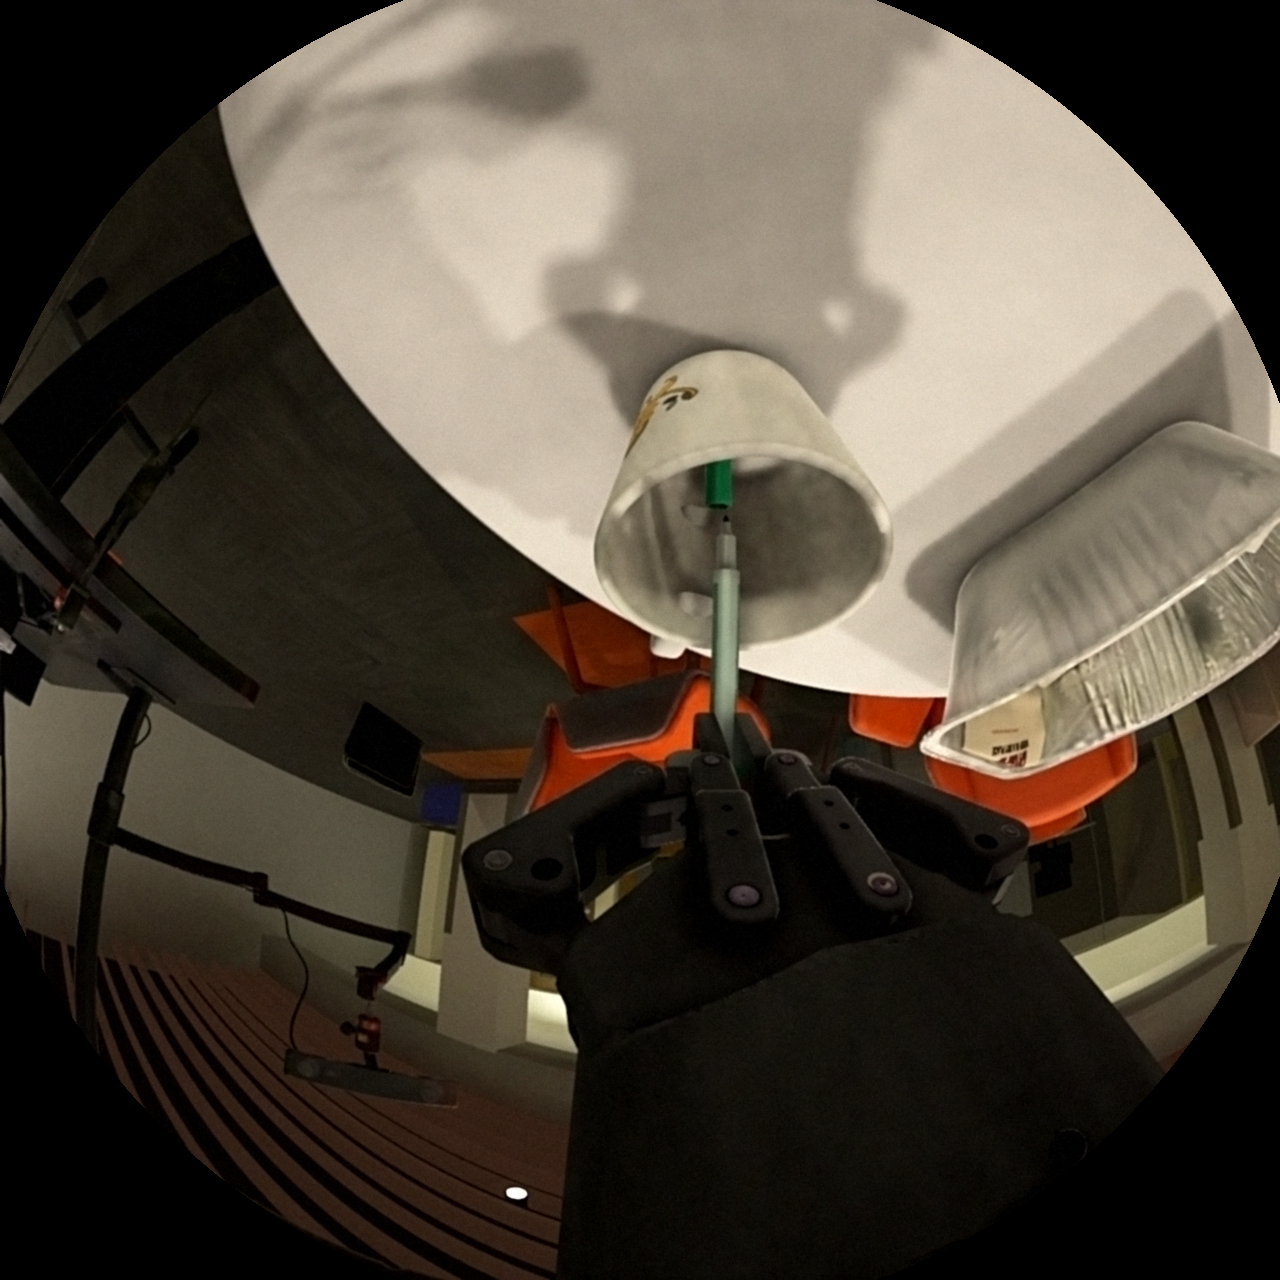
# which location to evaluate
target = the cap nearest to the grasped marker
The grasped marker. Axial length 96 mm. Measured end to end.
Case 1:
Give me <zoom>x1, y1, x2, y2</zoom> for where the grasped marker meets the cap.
<zoom>670, 490, 810, 630</zoom>
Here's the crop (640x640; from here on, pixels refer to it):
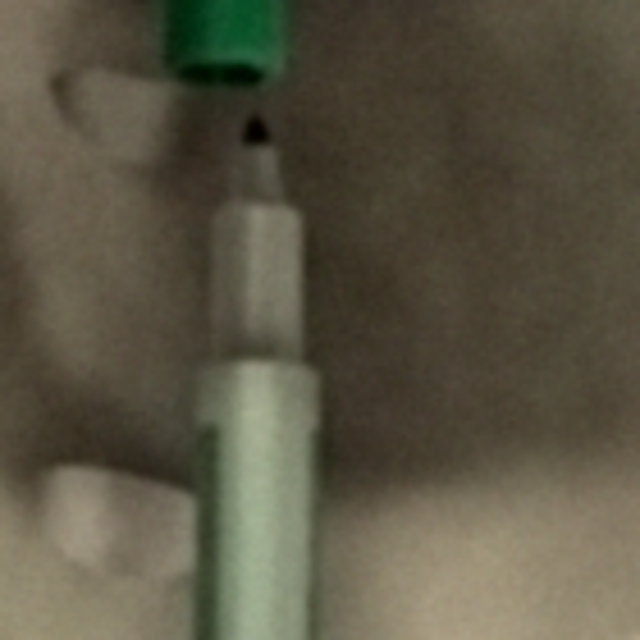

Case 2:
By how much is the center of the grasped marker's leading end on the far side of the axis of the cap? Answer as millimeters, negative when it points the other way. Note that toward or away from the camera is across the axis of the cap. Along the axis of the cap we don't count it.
-3

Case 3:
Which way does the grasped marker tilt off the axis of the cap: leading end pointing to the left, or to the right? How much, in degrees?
left, 0.3°

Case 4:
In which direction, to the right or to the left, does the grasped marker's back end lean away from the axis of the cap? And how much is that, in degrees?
right, 0.3°

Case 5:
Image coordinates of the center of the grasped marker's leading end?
(256, 115)

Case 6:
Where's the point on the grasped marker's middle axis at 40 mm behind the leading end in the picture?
(254, 602)

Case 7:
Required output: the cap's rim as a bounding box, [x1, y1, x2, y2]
[178, 61, 263, 85]

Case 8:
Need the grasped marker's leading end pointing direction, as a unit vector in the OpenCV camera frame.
[0.03, -1.00, 0.02]

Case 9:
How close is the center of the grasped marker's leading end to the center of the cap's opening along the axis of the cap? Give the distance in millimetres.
4 mm

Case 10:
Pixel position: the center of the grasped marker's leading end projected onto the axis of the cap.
(220, 123)

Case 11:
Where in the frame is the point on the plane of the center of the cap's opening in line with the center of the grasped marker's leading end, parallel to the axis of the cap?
(256, 65)
